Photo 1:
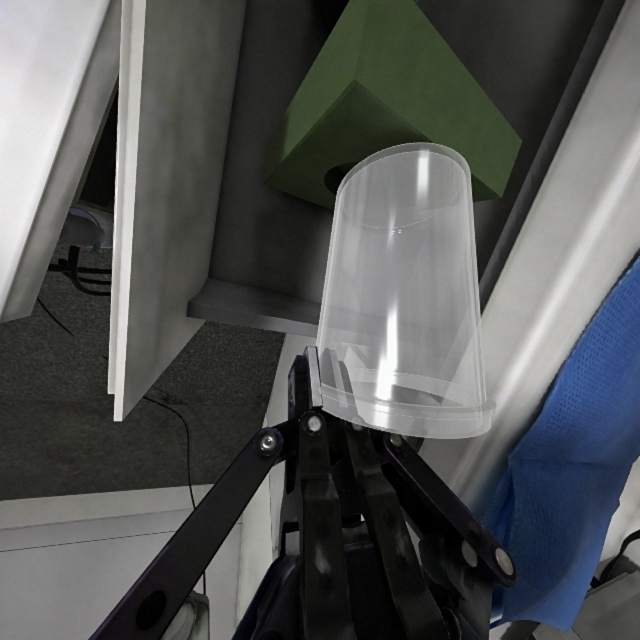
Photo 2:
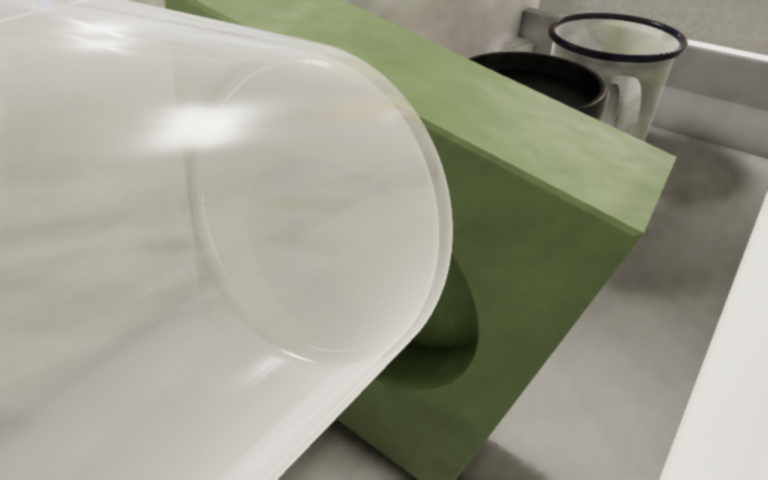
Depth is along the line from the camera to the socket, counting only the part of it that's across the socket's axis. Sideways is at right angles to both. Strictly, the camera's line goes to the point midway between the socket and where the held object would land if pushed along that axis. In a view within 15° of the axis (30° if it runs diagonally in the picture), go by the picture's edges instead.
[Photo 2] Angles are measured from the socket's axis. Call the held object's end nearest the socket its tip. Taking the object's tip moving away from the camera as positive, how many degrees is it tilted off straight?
16.4°
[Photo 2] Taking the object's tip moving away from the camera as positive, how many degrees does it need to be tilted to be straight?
-16.4°
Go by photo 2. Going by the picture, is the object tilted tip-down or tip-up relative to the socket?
tip-down
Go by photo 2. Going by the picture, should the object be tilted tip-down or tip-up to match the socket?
tip-up
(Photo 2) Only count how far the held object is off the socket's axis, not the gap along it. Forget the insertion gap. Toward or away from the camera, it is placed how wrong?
Too much toward the camera
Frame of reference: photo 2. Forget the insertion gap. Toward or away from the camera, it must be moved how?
Away from the camera
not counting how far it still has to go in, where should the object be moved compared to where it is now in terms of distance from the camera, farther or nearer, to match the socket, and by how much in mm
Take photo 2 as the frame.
farther, 28.1 mm
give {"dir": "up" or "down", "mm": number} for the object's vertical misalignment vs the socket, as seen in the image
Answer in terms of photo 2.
{"dir": "up", "mm": 22.5}
